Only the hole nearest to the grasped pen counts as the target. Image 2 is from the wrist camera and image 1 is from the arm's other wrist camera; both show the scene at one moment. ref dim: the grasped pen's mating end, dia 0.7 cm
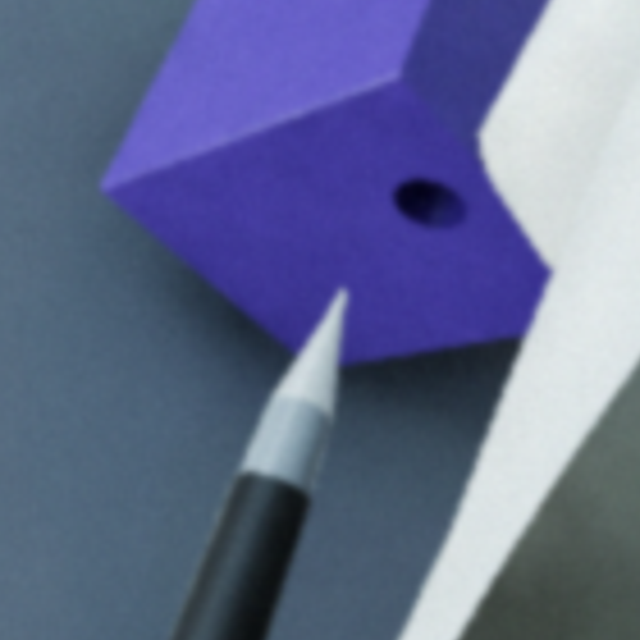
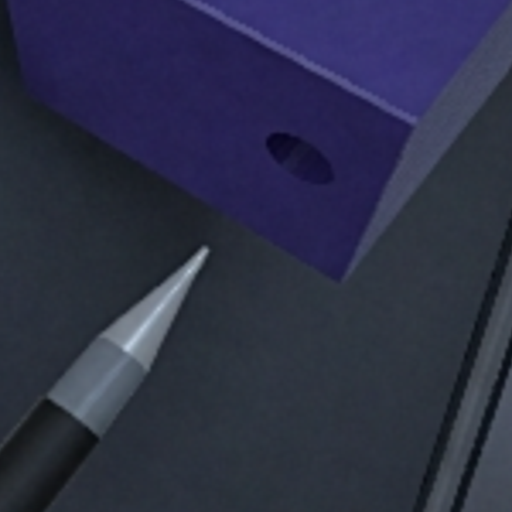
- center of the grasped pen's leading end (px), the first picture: (344, 292)
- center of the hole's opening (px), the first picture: (430, 204)
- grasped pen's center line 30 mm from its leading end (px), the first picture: (252, 545)
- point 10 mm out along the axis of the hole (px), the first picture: (406, 273)
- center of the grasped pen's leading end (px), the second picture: (206, 248)
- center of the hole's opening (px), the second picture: (299, 159)
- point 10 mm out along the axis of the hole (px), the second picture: (247, 225)
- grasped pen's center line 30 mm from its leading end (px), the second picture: (37, 461)
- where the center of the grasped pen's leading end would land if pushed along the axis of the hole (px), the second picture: (301, 128)
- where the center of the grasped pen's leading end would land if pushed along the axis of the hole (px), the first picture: (390, 170)

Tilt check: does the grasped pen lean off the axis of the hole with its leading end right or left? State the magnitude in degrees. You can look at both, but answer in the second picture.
0 degrees

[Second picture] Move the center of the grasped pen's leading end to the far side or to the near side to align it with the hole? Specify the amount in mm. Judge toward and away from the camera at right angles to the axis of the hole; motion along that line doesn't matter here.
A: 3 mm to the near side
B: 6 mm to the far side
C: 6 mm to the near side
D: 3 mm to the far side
B

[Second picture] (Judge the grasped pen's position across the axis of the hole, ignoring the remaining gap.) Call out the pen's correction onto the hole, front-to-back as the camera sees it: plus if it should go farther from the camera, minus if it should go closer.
+6 mm

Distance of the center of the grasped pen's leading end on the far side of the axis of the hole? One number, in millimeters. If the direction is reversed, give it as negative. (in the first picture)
-4

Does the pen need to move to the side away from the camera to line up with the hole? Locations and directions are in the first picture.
Yes

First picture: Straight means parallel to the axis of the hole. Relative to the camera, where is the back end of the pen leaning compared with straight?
Away from the camera

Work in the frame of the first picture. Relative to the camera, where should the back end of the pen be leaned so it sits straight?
Toward the camera
